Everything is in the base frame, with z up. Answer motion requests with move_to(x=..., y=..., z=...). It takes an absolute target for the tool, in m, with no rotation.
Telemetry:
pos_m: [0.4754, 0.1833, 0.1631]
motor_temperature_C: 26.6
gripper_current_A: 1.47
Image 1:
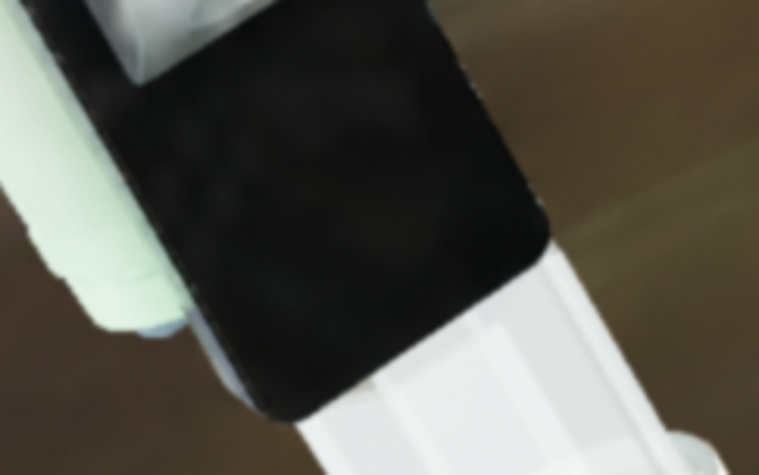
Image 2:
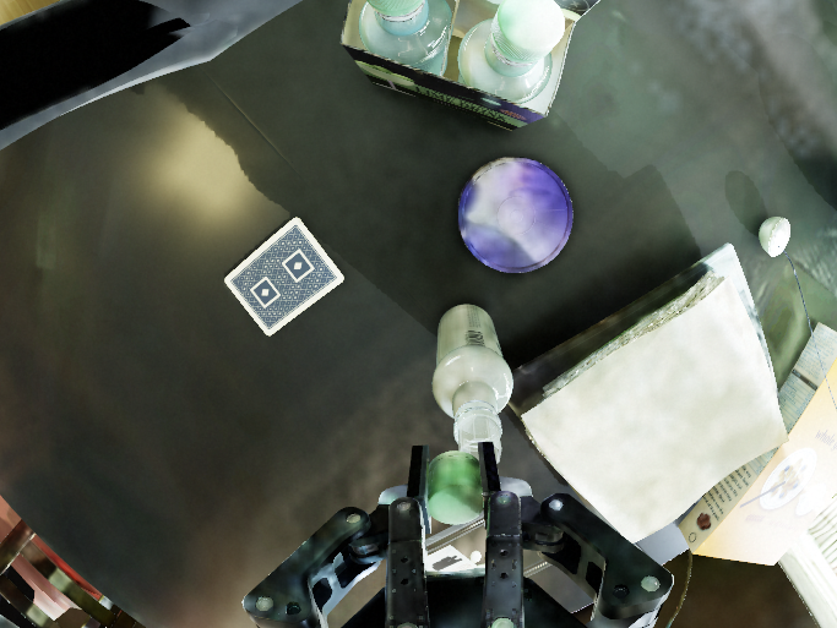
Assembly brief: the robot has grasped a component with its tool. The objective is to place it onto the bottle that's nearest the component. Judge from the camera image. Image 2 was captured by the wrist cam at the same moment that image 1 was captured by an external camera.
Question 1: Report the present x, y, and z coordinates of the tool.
[0.4754, 0.1833, 0.1631]
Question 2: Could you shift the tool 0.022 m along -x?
move_to(x=0.4534, y=0.1833, z=0.1631)
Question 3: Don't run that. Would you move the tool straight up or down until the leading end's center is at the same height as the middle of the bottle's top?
move_to(x=0.4754, y=0.1833, z=0.1558)
